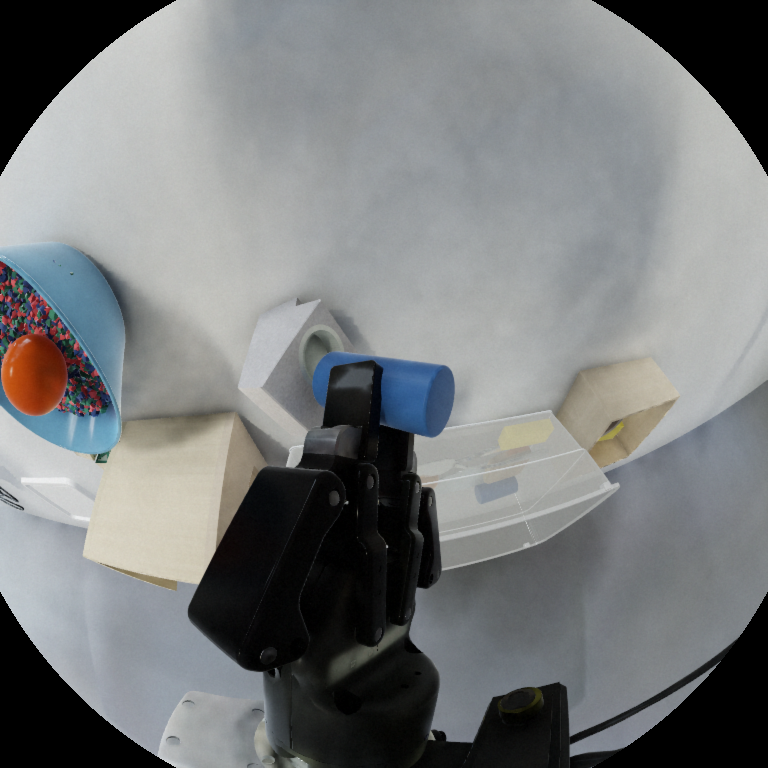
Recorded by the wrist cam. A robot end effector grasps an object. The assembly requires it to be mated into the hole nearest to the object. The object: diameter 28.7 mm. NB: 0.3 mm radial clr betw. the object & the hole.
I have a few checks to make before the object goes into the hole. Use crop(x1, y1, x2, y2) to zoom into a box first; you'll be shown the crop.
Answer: crop(210, 230, 470, 490)
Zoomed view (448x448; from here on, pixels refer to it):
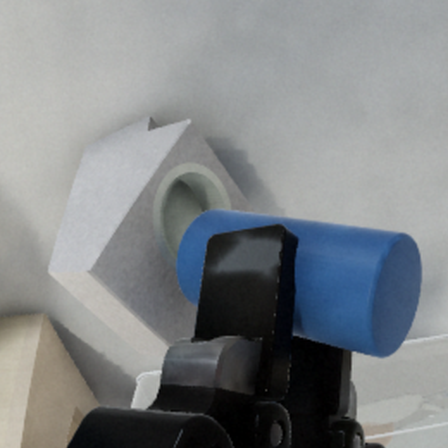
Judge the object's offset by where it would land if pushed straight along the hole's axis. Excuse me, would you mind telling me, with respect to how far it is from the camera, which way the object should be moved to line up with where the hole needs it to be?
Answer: Farther from the camera
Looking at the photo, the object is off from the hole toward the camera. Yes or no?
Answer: Yes
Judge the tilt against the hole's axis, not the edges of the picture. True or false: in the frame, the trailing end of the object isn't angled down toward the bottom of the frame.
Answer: False
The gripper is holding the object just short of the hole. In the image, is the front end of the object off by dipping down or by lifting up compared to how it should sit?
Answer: up
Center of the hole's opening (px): (196, 220)
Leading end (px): (211, 258)
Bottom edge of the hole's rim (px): (199, 268)
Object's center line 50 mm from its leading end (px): (369, 290)
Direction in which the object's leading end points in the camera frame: [-0.82, -0.15, 0.55]
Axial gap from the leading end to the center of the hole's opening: 9.4 mm
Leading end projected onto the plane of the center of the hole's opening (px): (188, 259)
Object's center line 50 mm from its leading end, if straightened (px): (373, 253)
